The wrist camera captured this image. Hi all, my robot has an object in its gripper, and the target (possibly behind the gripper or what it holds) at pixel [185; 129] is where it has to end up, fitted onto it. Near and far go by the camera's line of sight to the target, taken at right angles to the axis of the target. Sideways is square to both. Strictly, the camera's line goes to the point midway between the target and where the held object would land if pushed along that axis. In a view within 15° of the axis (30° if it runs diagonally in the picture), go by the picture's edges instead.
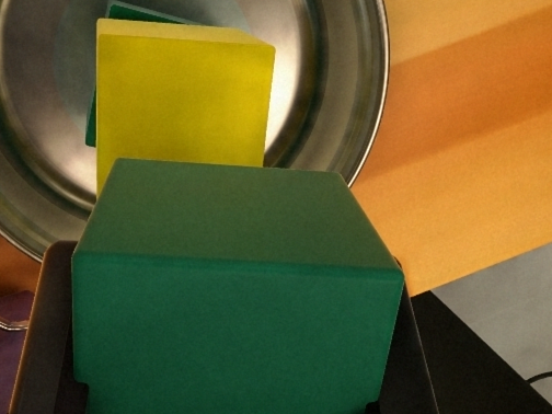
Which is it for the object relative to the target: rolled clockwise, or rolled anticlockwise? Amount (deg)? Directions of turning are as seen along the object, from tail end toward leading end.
0°

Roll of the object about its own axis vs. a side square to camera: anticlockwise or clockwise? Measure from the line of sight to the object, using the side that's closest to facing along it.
Clockwise

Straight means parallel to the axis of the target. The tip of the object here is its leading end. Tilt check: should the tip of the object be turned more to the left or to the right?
left

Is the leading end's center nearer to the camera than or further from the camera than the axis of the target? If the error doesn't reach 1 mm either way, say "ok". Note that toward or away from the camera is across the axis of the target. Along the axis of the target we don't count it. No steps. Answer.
Further

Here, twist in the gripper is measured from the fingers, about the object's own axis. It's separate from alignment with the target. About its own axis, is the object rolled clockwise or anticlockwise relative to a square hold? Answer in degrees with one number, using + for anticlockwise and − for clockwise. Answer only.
-1

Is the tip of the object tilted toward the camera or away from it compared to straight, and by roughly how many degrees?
Away from the camera, 4°

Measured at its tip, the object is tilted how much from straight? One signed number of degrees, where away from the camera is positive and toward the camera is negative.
+4°

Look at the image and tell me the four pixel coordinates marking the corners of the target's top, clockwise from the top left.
(97, 32), (278, 45), (259, 211), (96, 209)

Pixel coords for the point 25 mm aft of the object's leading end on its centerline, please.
(226, 375)

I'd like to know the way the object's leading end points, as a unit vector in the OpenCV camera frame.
[-0.03, -0.40, 0.91]

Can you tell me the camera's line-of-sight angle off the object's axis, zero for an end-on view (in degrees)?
26°

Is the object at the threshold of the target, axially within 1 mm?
No

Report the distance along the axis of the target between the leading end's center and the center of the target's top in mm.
28.0 mm

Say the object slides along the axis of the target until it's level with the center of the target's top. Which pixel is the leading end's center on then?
(191, 196)

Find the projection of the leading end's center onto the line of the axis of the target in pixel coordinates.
(214, 181)
